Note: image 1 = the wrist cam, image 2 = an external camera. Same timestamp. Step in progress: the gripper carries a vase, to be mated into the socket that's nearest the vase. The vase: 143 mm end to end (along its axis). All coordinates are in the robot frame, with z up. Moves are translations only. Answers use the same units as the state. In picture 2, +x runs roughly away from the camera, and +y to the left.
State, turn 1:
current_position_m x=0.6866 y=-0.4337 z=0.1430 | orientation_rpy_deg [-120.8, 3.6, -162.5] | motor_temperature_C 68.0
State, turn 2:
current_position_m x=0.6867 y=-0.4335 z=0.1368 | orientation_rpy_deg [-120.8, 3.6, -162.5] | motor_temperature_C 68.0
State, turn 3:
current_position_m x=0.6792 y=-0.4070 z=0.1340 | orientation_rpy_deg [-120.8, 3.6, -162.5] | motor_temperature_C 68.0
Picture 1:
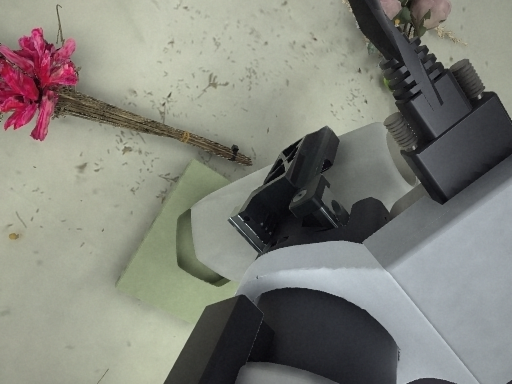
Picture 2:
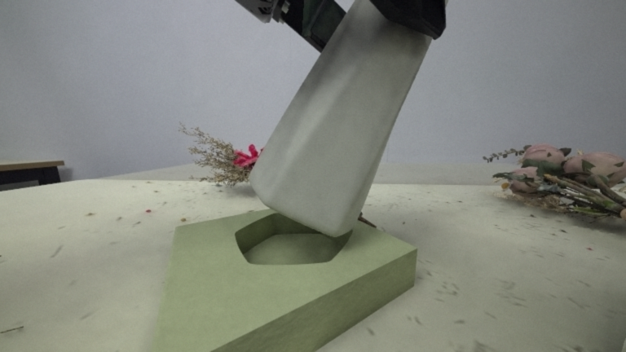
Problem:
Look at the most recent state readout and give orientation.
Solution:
[-120.8, 3.6, -162.5]
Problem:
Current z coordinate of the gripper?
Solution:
0.1340
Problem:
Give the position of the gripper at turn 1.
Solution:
x=0.6866 y=-0.4337 z=0.1430
